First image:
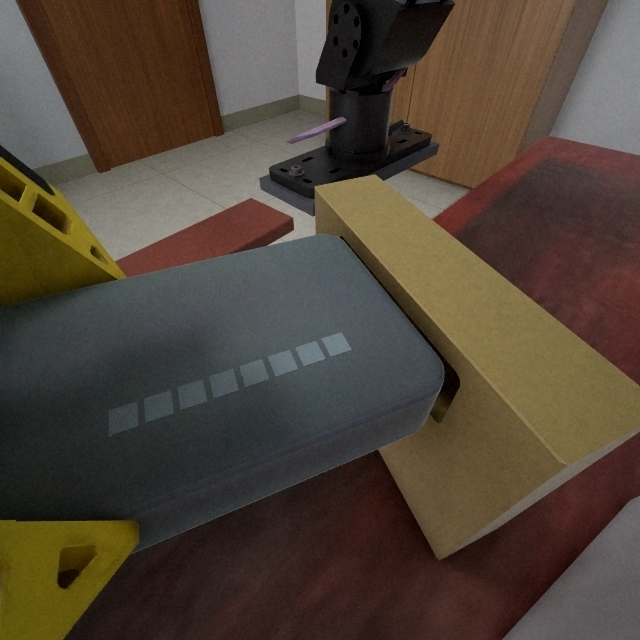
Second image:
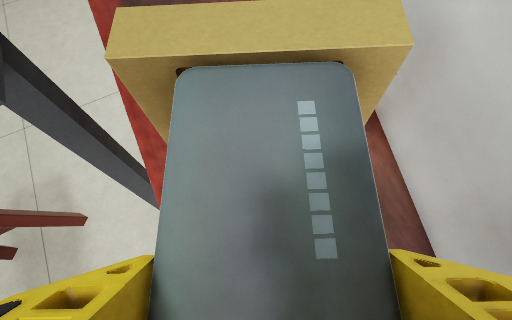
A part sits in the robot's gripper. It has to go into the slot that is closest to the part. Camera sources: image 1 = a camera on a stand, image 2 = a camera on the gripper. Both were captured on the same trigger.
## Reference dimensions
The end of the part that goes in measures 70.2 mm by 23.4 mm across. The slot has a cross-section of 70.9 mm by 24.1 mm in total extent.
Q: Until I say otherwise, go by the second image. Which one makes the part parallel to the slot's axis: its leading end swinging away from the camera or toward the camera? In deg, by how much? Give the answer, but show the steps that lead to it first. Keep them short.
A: Leading end at [263, 80]
50 mm back along its center line: [267, 191]
If it were straight, that would be at [268, 191]
The difference has a component of 0.2 px toward the camera
At about 0.82 px/mm, that's 0.2 / 0.82 = 0.2 mm
Its rear end leans asin(0.2 / 50) = 0° that way
Final answer: 0 degrees

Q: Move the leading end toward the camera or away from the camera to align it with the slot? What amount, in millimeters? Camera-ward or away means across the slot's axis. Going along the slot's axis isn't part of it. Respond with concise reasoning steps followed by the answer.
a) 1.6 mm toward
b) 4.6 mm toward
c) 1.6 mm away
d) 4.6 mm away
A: The second image: leading end at [263, 80], slot at [259, 82]
The first image: leading end at [380, 313], slot at [382, 317]
Let g be the gap along the axis, d the offset away from the second image's camera, and s the offset to the right in the second image
s ≈ 1.8 mm
In the second image it looks -1.0 mm out along the axis: 0.78 g + 0.62 d - 0.01 s = -1.0
In the first image it looks -1.5 mm across the axis (down is positive): 0.63 d + 0.78 s = -1.5
Solving: g = 2.4 mm, d = -4.6 mm
Final answer: d

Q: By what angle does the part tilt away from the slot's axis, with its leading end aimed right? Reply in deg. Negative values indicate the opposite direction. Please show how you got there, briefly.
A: Leading end at [263, 80]
50 mm back along its center line: [267, 191]
If it were straight, that would be at [268, 191]
The difference has a component of 0.5 px left
At about 2.77 px/mm, that's 0.5 / 2.77 = 0.2 mm
Its rear end leans asin(0.2 / 50) = 0° that way
Final answer: 0
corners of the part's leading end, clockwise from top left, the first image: [341, 233], [452, 366], [430, 413], [339, 282]
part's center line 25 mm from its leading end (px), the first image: [307, 336]
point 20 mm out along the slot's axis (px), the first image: [327, 335]
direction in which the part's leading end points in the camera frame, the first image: [0.93, -0.28, 0.26]
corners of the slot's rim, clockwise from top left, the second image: [173, 67], [345, 60], [333, 95], [188, 101]
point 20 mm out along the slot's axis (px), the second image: [260, 121]
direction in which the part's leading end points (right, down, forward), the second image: [-0.02, -0.91, 0.40]
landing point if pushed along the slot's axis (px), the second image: [263, 75]
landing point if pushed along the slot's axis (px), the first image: [387, 311]

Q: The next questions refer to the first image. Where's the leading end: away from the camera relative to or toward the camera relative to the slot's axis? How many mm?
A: 4.8 mm toward

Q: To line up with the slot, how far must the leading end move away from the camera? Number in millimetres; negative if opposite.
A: 4.8
